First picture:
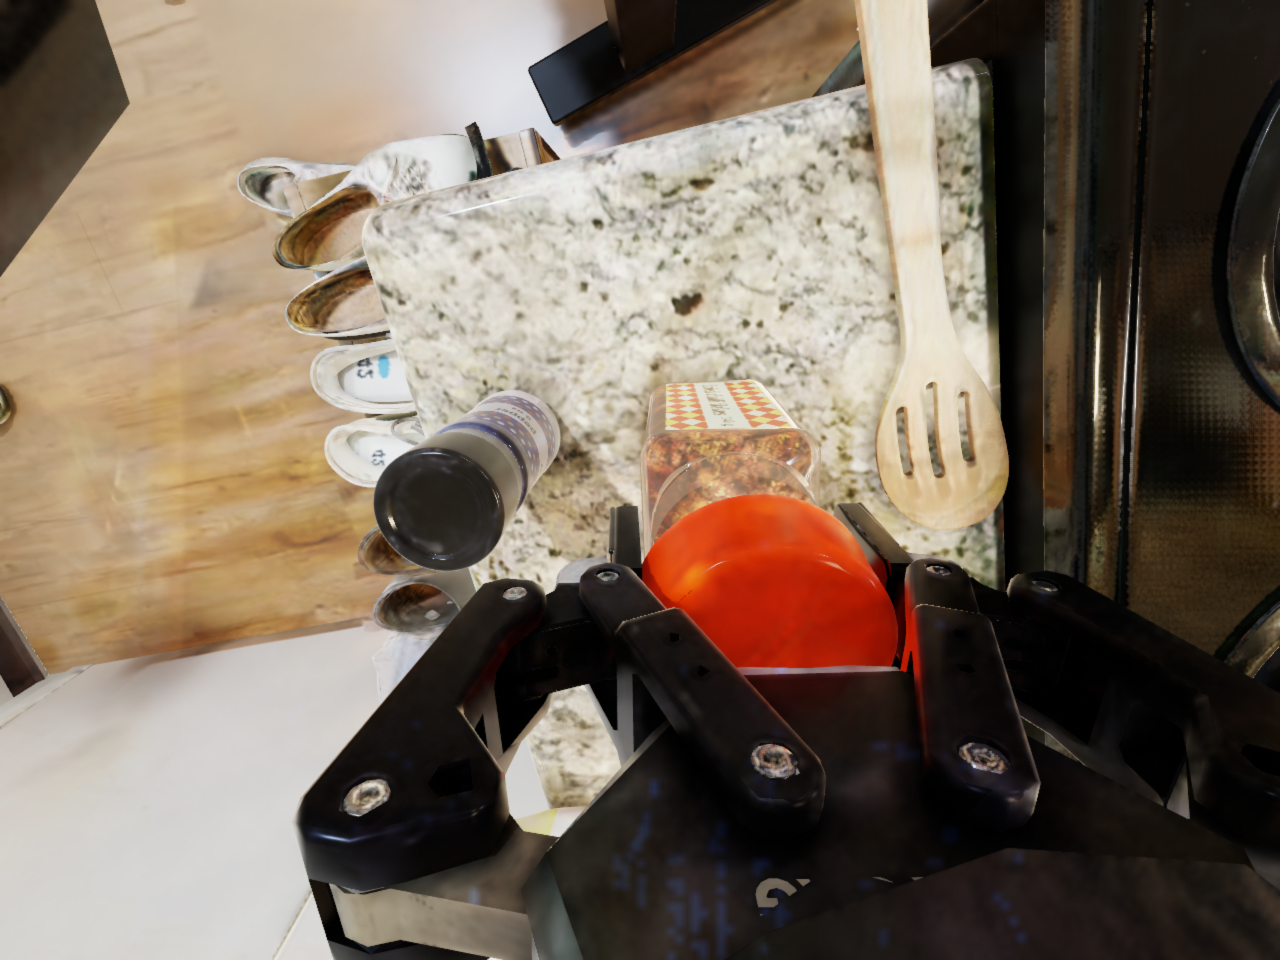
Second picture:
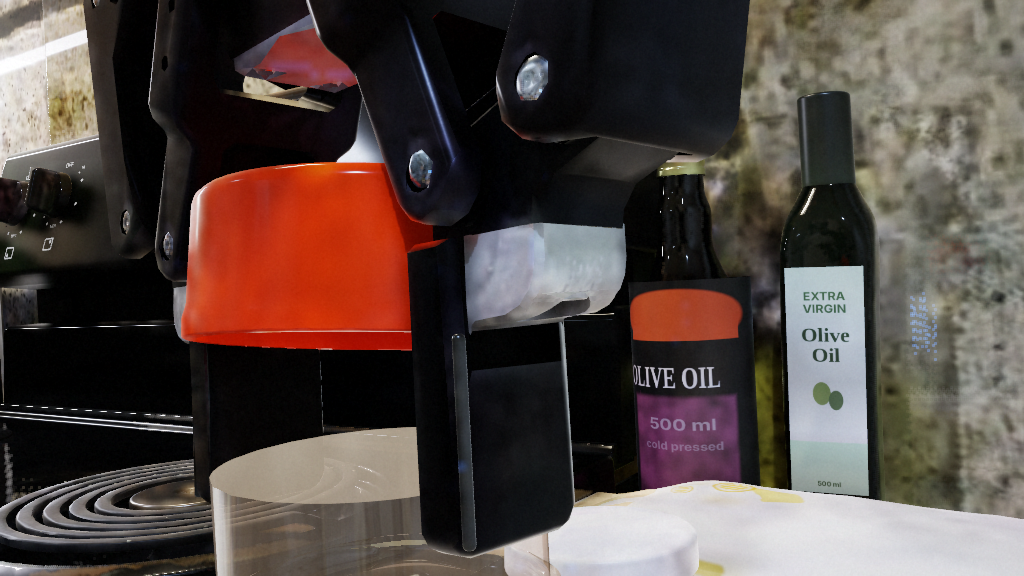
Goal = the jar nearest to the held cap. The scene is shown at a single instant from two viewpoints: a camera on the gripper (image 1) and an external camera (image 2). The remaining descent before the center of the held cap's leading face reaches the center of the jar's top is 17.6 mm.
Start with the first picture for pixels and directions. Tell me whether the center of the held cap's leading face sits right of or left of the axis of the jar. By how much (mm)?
left, 0.7 mm
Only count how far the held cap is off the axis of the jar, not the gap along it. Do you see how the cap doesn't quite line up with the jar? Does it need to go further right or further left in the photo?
It needs to go further right.
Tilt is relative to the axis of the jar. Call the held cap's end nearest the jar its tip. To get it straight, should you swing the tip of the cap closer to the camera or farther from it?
farther
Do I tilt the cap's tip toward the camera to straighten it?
No.
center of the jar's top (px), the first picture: (743, 564)
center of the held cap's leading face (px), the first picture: (750, 596)
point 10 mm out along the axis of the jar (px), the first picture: (748, 581)
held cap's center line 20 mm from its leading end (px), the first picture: (767, 652)
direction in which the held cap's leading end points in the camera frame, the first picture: [-0.02, -0.43, 0.90]
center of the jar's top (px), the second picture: (380, 456)
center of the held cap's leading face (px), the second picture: (377, 343)
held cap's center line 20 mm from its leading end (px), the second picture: (379, 217)
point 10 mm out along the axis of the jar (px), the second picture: (377, 392)
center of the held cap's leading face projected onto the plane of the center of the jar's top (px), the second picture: (383, 456)
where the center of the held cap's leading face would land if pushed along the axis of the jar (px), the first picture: (740, 564)
